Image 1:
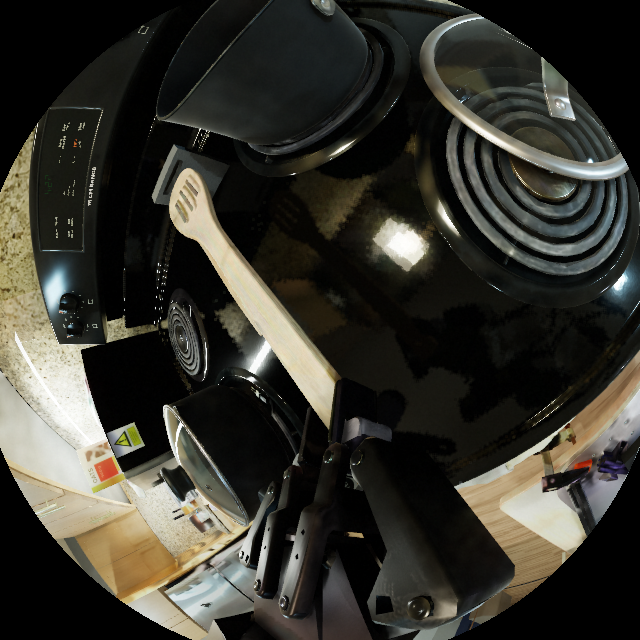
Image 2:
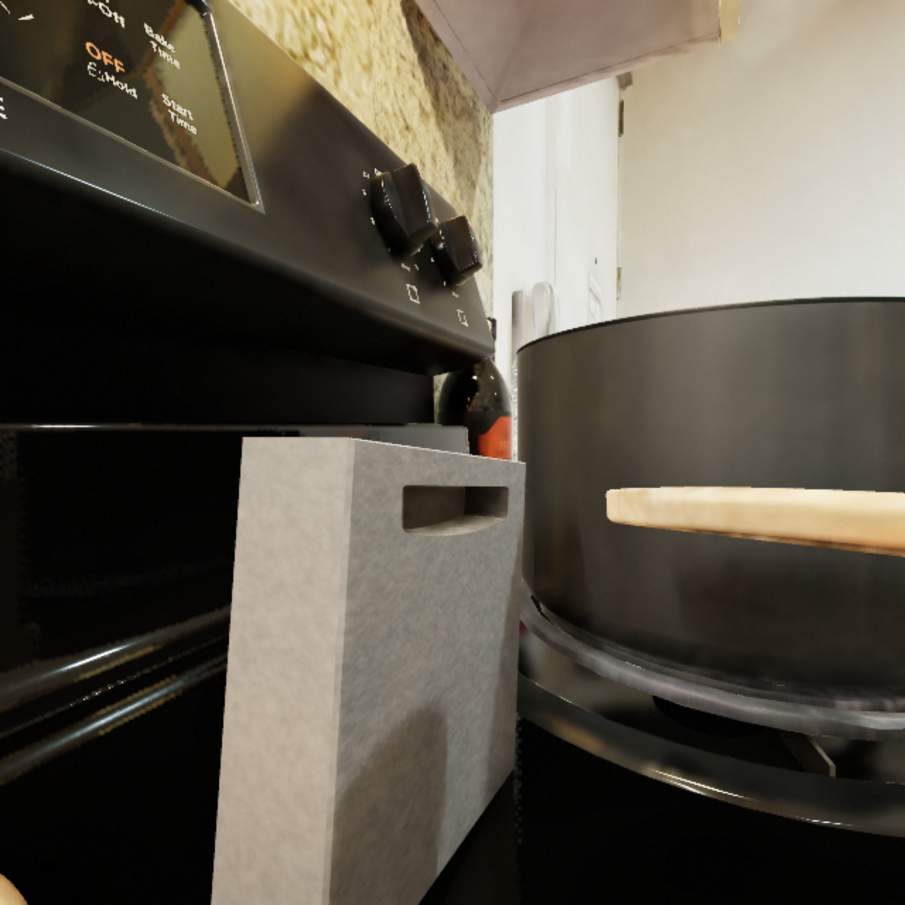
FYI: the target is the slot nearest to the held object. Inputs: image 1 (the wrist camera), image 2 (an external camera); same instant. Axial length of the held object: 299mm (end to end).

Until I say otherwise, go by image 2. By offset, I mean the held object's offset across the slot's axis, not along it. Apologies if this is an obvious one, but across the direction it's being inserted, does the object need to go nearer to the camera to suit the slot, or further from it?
nearer

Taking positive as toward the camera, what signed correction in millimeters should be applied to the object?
+1.8 mm

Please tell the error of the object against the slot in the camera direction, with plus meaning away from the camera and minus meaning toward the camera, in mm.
+1.8 mm

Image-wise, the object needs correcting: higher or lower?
Lower

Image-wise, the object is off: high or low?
High
